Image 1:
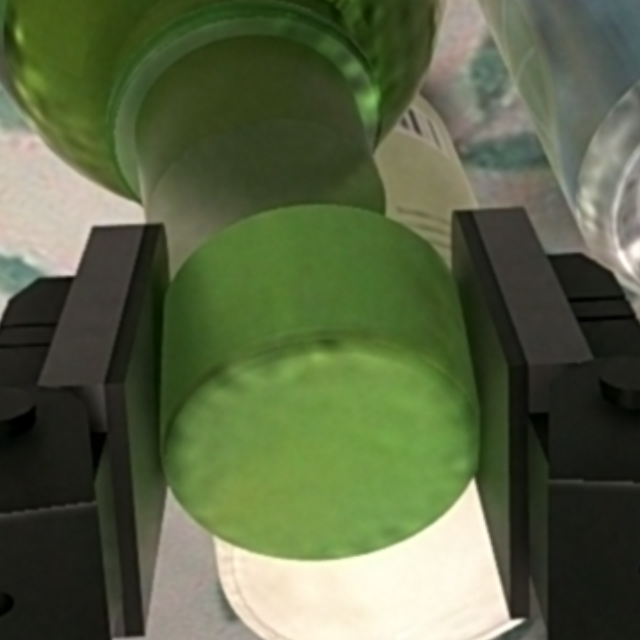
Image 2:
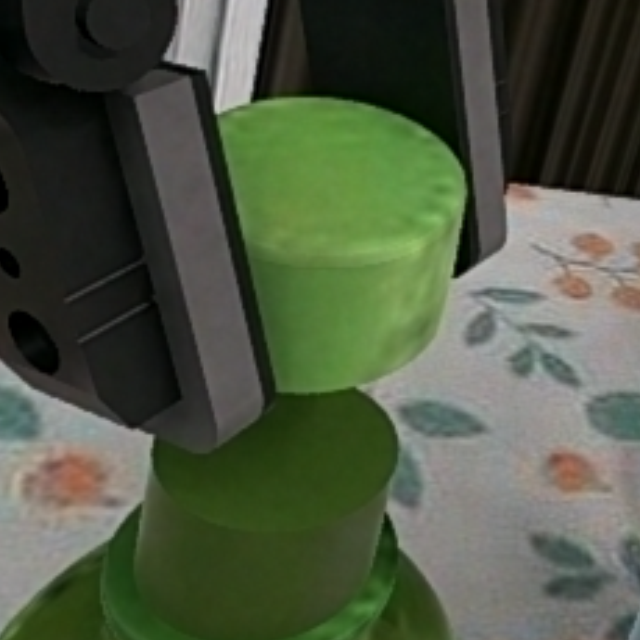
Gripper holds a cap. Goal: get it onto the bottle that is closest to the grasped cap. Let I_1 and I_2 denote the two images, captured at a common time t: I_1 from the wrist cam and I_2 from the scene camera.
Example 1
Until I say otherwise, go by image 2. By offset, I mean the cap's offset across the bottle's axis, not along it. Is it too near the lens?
No
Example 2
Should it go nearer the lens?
Yes
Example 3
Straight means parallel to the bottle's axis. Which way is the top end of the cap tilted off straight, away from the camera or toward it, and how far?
Toward the camera, 4.8 degrees
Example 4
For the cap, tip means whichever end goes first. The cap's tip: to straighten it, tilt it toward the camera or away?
Toward, by 4.8°.
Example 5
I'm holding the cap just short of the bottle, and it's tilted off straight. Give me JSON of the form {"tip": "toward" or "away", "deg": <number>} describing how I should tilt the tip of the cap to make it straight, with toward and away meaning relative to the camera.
{"tip": "toward", "deg": 4.8}
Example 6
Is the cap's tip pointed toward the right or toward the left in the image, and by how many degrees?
Toward the right, 2.8°
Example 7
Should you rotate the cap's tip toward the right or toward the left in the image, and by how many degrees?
Toward the left, 2.8°
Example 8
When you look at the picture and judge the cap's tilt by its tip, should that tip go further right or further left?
The tip should go further left.
